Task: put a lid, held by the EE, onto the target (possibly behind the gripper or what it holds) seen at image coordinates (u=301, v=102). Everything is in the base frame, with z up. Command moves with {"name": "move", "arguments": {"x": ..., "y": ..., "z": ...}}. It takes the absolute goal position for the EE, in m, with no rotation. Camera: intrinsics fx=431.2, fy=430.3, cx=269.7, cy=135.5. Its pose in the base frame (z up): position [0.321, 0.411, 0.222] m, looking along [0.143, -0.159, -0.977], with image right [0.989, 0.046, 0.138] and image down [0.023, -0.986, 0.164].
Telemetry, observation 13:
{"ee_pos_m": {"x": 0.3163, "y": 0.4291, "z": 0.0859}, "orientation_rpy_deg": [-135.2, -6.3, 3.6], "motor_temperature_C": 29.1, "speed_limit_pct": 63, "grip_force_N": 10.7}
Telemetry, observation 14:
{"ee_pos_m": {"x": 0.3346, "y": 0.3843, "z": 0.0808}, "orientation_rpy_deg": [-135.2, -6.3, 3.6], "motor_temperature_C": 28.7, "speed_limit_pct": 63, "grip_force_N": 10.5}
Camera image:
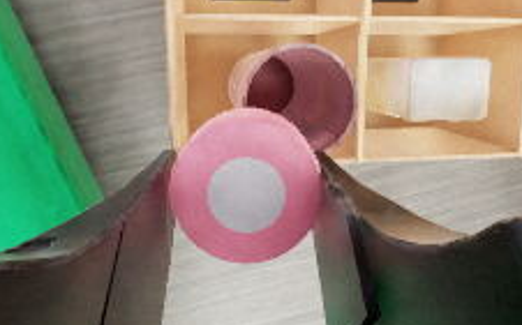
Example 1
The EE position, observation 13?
{"x": 0.3163, "y": 0.4291, "z": 0.0859}

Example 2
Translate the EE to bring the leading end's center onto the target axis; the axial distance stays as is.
{"name": "move", "arguments": {"x": 0.3528, "y": 0.4080, "z": 0.0808}}

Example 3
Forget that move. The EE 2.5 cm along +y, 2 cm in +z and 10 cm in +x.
{"name": "move", "arguments": {"x": 0.4346, "y": 0.4093, "z": 0.1008}}
